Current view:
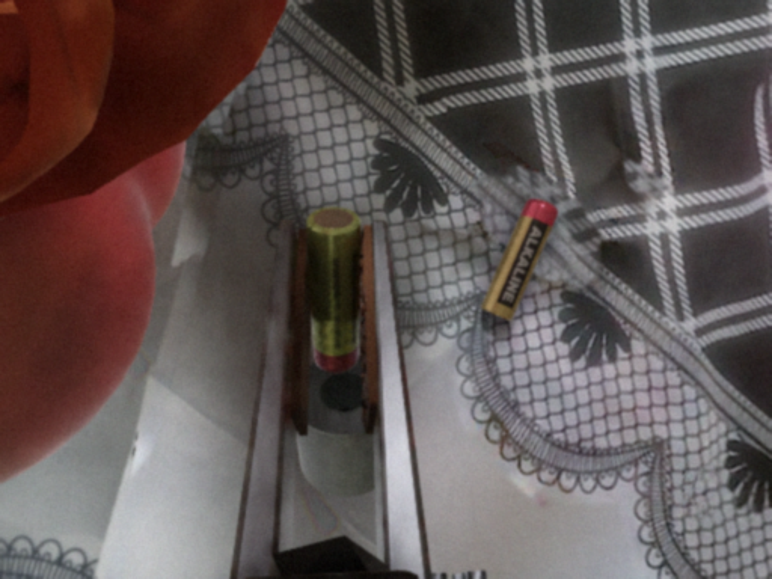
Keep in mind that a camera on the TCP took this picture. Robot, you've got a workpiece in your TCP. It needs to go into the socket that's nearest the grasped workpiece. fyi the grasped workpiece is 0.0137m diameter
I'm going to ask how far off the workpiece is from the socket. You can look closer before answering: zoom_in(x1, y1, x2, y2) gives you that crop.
zoom_in(160, 180, 450, 470)
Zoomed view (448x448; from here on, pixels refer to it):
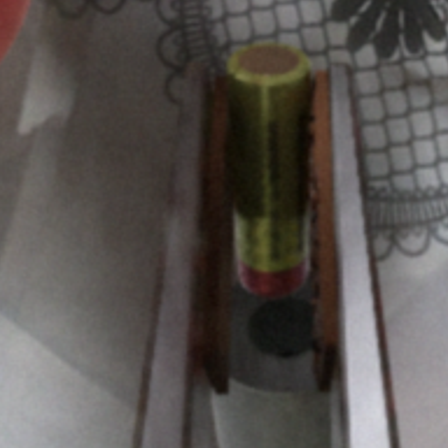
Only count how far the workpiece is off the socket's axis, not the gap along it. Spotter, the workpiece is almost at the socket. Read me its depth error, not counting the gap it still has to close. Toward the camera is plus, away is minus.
+1.0 mm
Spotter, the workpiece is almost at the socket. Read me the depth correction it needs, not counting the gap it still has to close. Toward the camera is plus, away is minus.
-1.0 mm
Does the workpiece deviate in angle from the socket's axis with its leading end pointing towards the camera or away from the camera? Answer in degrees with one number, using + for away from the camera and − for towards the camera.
-1.3
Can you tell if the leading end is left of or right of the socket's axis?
Left
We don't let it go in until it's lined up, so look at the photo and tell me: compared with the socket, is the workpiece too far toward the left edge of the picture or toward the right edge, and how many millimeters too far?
Toward the left edge, 2.1 mm
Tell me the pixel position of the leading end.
(273, 281)
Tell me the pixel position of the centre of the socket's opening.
(285, 326)
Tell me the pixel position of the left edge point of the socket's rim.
(246, 328)
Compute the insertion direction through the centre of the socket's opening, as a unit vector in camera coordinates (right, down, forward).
[-0.02, 0.79, 0.61]
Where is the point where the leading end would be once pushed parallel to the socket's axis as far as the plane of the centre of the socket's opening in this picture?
(276, 330)
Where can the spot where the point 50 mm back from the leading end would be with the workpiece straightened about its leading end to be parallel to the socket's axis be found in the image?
(261, 64)
